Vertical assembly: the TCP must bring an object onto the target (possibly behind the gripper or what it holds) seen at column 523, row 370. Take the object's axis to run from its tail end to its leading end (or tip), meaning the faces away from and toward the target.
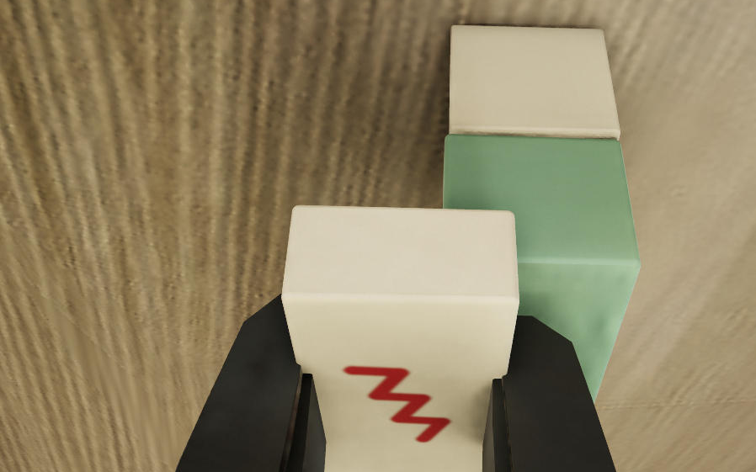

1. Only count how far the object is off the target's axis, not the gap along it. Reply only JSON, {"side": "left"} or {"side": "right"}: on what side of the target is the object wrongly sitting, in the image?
{"side": "left"}
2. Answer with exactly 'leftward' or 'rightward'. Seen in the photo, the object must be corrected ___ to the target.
rightward
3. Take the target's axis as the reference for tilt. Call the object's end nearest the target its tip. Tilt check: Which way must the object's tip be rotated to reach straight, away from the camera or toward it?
The tip must be rotated 3° away from the camera.
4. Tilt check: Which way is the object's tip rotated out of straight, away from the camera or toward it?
The tip is rotated 3° toward the camera.
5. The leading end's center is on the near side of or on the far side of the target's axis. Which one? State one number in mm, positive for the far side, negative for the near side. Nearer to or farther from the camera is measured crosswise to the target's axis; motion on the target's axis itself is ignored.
-18.6
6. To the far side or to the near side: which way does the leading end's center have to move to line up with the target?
Far side
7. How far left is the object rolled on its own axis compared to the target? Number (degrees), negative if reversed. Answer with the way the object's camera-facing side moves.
0
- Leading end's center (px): (407, 328)
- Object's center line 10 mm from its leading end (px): (405, 383)
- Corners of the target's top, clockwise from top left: (441, 260), (645, 265), (581, 449), (434, 447)
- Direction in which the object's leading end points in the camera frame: [-0.02, -0.84, 0.54]
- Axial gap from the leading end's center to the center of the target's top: 3.4 mm
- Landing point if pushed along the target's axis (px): (408, 311)
